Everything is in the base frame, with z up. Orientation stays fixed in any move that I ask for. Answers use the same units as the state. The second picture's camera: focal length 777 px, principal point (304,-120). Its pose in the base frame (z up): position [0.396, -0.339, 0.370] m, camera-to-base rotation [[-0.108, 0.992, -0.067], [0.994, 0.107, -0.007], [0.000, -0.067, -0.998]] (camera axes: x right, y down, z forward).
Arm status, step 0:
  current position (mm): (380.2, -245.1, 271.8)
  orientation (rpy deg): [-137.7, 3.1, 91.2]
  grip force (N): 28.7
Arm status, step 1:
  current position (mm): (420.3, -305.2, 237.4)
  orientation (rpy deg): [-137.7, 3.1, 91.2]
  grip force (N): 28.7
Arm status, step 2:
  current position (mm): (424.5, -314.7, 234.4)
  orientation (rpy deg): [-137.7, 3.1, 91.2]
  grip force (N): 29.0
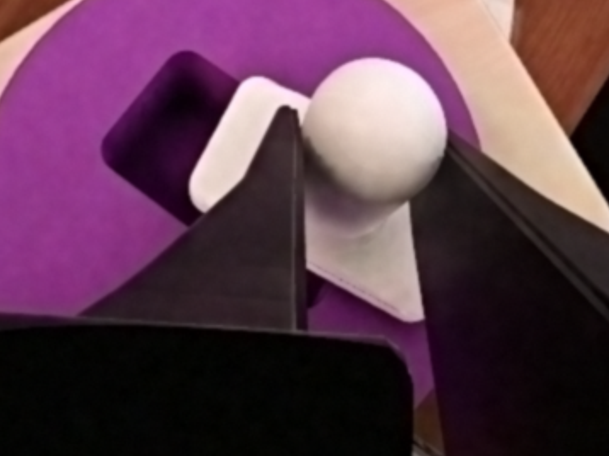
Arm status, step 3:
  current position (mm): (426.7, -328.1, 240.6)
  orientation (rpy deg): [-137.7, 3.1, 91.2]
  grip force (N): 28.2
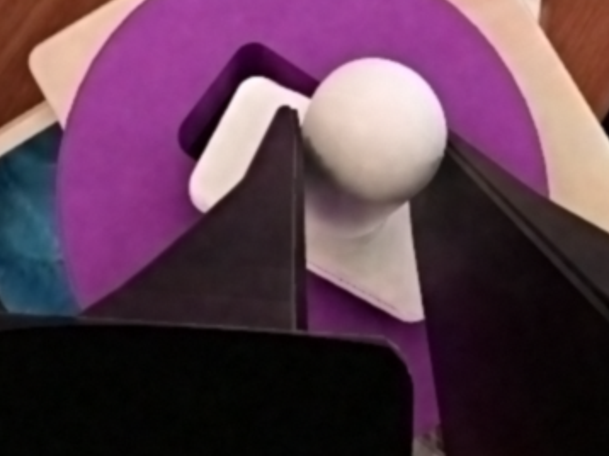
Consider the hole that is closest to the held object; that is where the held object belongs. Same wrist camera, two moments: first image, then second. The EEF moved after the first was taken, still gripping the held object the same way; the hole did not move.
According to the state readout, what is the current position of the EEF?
(426.7, -328.1, 240.6)
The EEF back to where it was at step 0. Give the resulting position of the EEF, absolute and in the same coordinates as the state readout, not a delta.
(380.2, -245.1, 271.8)
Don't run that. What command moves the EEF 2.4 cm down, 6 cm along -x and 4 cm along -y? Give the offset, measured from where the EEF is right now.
(-60.0, -40.0, -24.0)
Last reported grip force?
28.2 N
